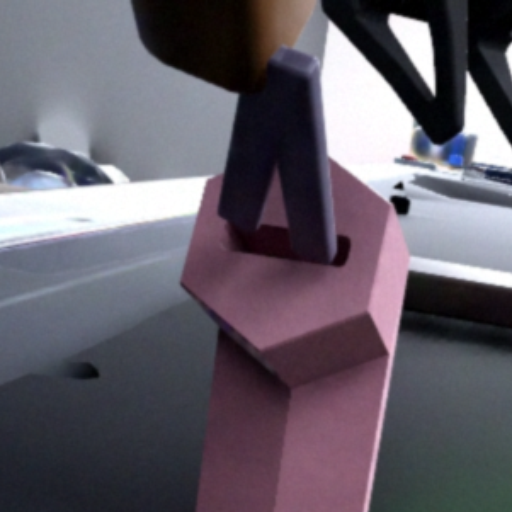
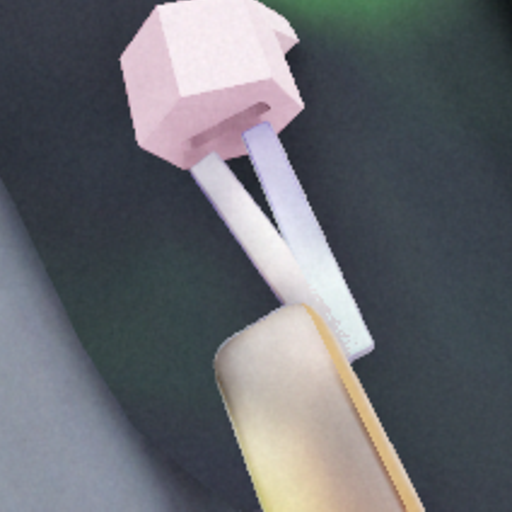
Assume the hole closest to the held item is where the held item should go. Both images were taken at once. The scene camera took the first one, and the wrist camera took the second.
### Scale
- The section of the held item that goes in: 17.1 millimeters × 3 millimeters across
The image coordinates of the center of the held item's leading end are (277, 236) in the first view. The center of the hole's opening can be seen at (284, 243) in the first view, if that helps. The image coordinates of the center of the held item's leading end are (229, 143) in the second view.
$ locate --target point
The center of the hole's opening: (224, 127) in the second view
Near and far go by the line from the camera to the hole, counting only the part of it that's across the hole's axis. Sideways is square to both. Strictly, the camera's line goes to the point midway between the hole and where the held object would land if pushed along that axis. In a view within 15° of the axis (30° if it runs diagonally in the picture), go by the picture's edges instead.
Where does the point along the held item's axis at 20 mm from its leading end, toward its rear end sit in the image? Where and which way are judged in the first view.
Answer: (272, 160)
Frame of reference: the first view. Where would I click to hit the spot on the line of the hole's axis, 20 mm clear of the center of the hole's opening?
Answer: (247, 180)
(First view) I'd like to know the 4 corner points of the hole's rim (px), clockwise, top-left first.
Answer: (225, 218), (352, 236), (345, 267), (218, 249)
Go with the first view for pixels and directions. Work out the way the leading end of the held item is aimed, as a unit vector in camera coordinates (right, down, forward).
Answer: [-0.05, 0.31, 0.95]
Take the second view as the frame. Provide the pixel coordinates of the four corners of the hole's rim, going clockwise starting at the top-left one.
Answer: (175, 145), (262, 100), (272, 108), (188, 152)
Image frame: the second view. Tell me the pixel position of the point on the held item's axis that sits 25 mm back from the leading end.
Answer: (287, 260)
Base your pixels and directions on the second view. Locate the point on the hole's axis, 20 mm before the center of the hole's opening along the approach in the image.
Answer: (255, 228)
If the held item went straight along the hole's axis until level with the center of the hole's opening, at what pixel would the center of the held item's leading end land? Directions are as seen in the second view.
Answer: (224, 128)
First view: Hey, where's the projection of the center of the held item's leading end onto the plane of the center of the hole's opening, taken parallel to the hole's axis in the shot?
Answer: (283, 245)
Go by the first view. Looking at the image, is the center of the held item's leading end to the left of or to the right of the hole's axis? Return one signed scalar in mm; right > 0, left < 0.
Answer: -0.4
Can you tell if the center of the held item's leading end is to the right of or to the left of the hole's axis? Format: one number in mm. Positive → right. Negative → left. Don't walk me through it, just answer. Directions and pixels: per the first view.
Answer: -0.4
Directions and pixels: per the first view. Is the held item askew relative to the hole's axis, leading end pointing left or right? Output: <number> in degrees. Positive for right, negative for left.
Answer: -12.0
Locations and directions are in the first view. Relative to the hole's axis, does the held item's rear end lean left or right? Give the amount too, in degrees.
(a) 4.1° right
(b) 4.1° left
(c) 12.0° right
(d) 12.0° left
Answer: c
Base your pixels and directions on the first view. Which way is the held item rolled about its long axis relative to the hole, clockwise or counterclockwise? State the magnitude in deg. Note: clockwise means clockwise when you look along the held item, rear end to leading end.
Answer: 11.3° clockwise
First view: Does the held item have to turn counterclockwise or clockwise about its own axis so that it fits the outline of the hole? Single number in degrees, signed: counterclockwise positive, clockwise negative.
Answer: 11.3
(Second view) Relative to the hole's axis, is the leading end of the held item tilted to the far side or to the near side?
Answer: far side
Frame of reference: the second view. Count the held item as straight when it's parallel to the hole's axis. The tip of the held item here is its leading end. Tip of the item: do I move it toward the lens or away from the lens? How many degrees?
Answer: Toward the lens, 9.5°
